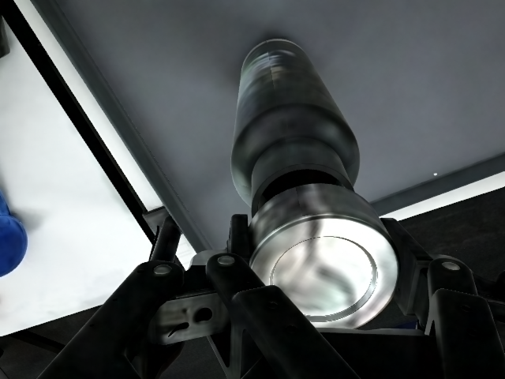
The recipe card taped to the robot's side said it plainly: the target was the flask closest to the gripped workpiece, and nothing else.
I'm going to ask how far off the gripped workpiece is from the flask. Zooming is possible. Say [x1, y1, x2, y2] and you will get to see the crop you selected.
[200, 100, 410, 310]
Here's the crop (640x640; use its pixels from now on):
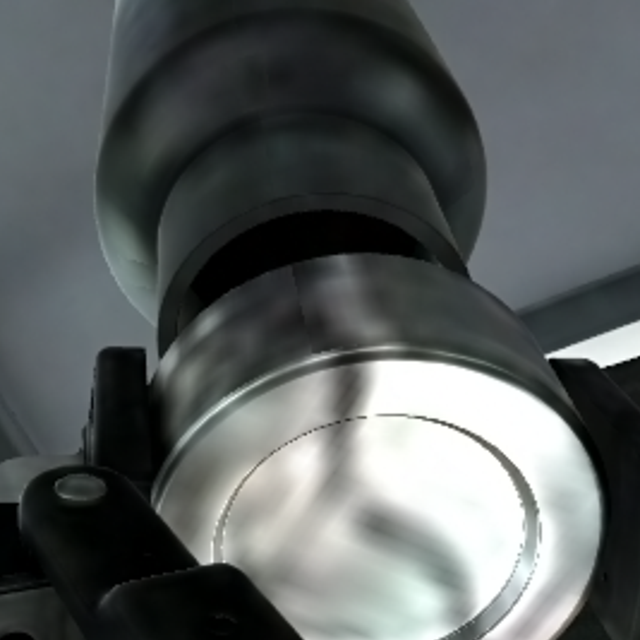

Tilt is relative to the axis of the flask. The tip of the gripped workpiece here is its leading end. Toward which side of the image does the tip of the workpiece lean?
Left

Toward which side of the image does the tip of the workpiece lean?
Left

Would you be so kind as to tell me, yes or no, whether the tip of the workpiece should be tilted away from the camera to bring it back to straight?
No

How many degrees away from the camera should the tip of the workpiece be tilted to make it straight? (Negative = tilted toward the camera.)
-2°

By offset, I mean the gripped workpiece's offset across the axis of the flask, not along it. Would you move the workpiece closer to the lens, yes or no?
Yes

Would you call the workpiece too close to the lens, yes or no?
No
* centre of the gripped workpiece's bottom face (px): (345, 439)
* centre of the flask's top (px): (317, 337)
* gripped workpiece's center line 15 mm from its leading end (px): (364, 508)
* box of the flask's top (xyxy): [157, 191, 479, 466]
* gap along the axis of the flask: 22 mm
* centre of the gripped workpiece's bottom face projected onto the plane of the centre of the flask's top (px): (325, 350)
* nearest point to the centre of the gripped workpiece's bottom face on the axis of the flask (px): (336, 426)
